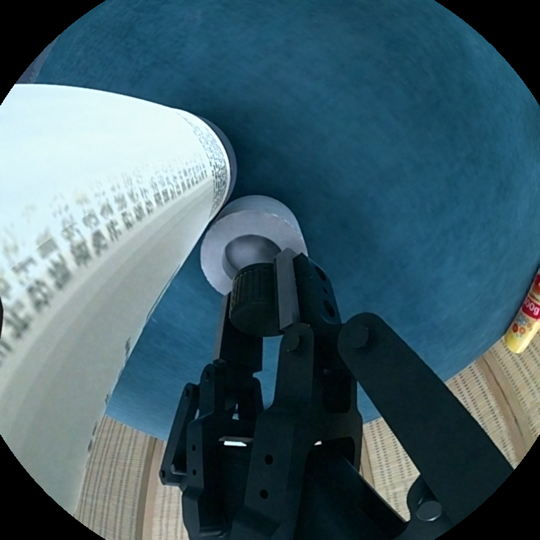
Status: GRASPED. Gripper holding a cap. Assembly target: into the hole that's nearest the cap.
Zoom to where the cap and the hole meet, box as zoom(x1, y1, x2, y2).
zoom(190, 210, 350, 370)
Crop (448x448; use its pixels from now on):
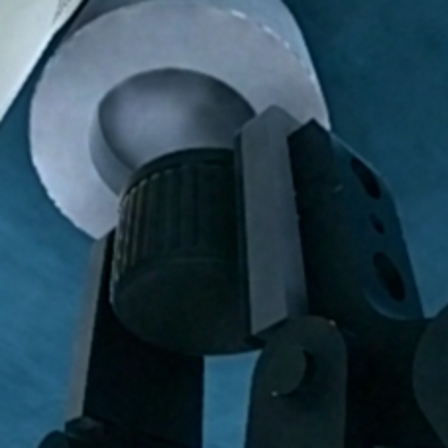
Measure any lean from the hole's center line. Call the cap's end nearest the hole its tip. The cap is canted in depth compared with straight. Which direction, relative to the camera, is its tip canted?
Toward the camera
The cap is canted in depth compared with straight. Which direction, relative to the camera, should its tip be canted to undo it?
Away from the camera
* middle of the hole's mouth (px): [176, 149]
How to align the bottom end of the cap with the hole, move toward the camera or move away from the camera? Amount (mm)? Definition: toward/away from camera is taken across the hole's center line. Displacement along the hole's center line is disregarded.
4 mm toward
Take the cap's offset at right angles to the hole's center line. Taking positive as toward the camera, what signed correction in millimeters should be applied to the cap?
+4 mm
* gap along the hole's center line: 13 mm
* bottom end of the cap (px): [211, 212]
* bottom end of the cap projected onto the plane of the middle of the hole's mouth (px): [211, 171]
